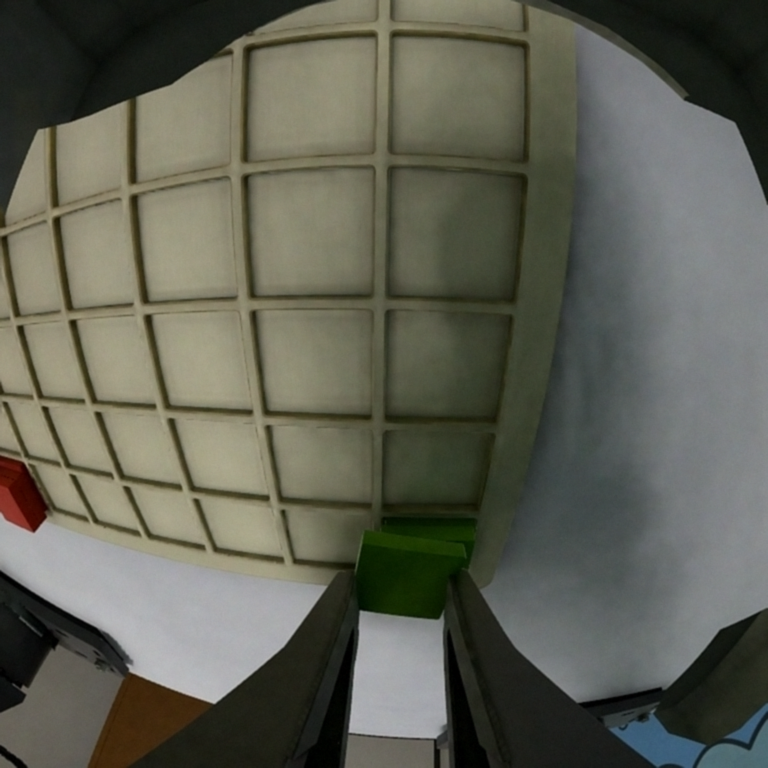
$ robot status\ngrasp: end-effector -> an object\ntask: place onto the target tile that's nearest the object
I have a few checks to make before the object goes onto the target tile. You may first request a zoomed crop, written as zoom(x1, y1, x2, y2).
zoom(280, 450, 540, 710)
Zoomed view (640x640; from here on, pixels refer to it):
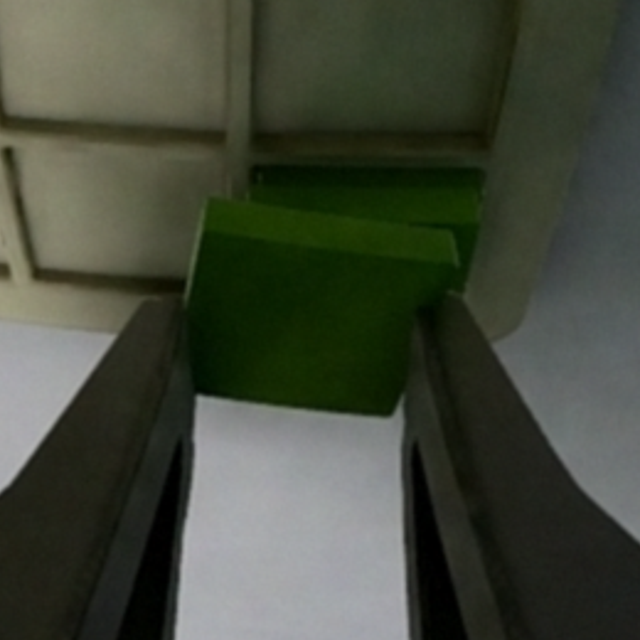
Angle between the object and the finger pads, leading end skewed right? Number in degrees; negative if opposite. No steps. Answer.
-0.4
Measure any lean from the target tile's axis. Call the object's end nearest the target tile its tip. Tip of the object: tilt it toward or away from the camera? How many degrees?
Toward, 8.6°
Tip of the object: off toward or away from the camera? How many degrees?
Away, 8.6°
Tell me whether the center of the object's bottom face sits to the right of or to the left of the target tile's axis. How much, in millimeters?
Left, 5.6 mm
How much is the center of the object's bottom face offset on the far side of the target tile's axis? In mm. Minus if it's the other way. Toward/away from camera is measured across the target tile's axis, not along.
-6.0
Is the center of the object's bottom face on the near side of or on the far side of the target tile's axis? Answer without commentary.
Near side
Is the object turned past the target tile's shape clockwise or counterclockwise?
clockwise
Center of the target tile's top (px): [356, 293]
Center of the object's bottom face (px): [305, 299]
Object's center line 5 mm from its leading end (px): [305, 333]
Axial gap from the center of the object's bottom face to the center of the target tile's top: 5.3 mm
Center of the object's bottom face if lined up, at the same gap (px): [357, 330]
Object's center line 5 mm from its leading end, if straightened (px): [304, 337]
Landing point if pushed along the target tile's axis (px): [306, 262]
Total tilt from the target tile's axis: 8.7°
